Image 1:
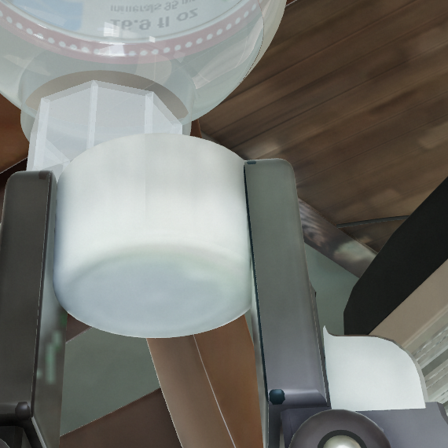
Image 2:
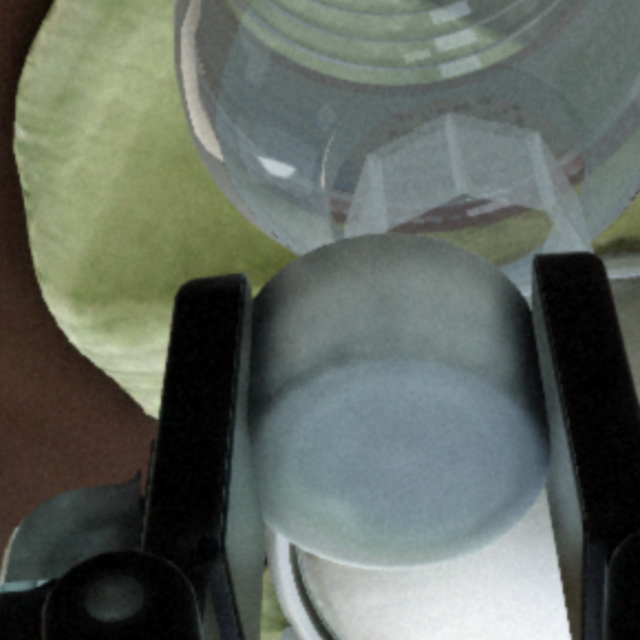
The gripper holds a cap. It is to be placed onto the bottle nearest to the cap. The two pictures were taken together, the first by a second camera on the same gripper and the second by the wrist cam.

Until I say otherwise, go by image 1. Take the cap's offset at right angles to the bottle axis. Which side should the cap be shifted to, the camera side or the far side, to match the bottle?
The far side, 6.1 mm.
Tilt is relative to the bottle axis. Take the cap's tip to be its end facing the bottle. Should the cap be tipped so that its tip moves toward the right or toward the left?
Its tip should move toward the right.
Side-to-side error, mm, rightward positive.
8.5 mm
